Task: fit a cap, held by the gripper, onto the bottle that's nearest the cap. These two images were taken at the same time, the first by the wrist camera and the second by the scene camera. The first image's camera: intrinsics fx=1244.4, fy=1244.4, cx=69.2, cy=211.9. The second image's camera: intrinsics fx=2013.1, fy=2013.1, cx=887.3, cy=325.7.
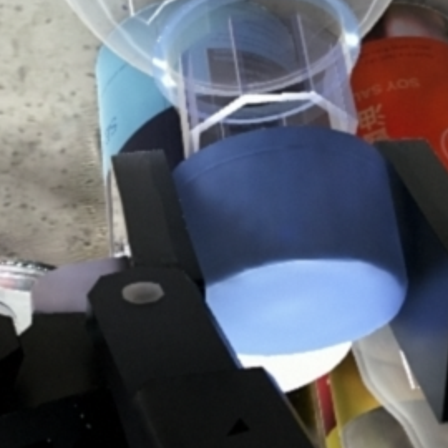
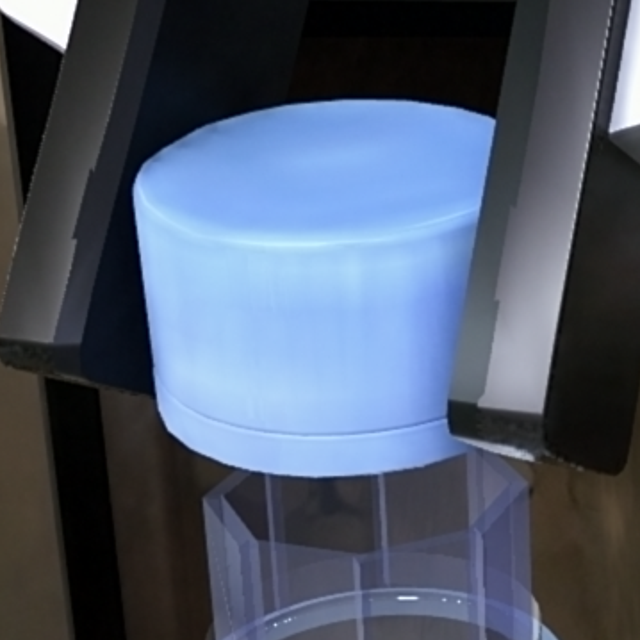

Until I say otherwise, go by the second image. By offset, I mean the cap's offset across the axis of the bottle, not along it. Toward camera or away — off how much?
2.1 mm away from the camera.
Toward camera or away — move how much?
2.1 mm toward the camera.
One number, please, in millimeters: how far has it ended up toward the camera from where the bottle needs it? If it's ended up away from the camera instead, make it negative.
-2.1 mm
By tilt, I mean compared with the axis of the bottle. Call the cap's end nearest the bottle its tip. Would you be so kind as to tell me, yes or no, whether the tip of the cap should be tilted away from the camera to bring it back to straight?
No
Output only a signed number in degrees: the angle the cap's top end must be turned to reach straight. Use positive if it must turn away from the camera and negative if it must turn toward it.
5
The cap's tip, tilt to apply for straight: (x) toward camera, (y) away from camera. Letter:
x
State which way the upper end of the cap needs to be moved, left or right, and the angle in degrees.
Right, 2 degrees
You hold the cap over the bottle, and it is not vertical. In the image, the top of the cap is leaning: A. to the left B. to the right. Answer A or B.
A
